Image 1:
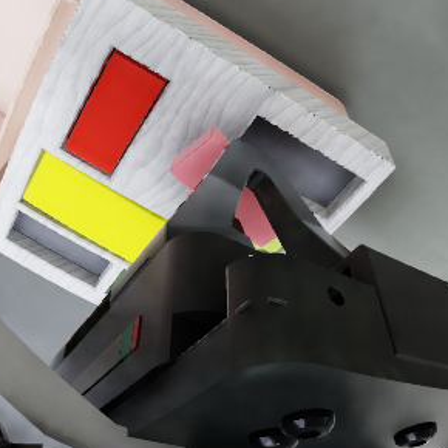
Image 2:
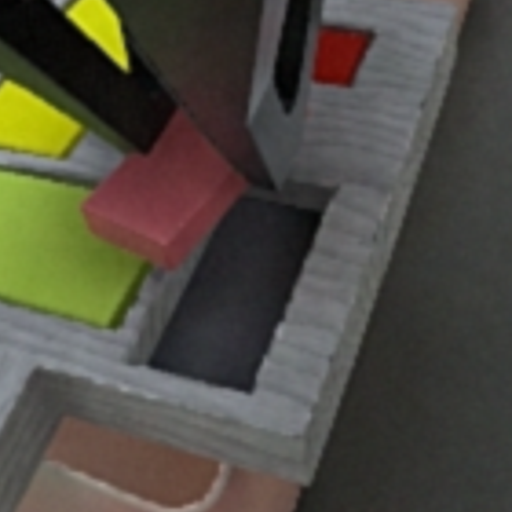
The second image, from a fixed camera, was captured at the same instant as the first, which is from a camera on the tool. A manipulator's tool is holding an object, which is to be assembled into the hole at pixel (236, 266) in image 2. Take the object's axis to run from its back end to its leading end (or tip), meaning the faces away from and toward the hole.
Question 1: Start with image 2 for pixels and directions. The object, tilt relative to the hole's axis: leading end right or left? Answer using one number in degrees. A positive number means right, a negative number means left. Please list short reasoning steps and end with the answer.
Leading end at x=204, y=172
10 mm back along its center line: x=194, y=131
If it were straight, that would be at x=195, y=131
The difference has a component of 0.7 px left
At about 5.85 px/mm, that's 0.7 / 5.85 = 0.1 mm
Its back end leans asin(0.1 / 10) = 1° that way, so its leading end points right
Answer: +1

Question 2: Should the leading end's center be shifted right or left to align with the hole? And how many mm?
2.2 mm right

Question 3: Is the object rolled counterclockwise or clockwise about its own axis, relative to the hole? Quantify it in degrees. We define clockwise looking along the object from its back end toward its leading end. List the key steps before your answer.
Across its leading end, its midline runs from x=129, y=254 to x=270, y=102
Matched to the hole, that would run from x=154, y=262 to x=246, y=97
So it's rolled about 14° clockwise
Answer: 14° clockwise

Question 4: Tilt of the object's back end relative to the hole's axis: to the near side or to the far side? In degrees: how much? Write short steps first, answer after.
If it were straight, the object would be seen about 47° from end-on
It's seen about 47° from end-on
Its back end leans 47 - 47 = 0°
Answer: 0°

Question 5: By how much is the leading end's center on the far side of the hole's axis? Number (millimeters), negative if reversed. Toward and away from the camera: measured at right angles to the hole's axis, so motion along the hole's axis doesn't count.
+18.6

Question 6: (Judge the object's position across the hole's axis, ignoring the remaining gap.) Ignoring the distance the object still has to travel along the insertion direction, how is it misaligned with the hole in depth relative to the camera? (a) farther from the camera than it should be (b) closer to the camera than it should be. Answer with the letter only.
a
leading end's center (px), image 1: x=239, y=184
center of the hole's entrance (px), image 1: x=295, y=172
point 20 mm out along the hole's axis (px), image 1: x=298, y=209
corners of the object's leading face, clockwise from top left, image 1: x=171, y=159, x=213, y=124, x=302, y=207, x=260, y=234
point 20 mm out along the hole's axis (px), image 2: x=219, y=182
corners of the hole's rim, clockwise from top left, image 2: x=226, y=163, x=338, y=183, x=250, y=393, x=121, y=360
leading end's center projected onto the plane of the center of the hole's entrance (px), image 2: x=208, y=193
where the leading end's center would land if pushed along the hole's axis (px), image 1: x=239, y=175

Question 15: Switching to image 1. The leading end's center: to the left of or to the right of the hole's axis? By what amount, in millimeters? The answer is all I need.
18.7 mm left
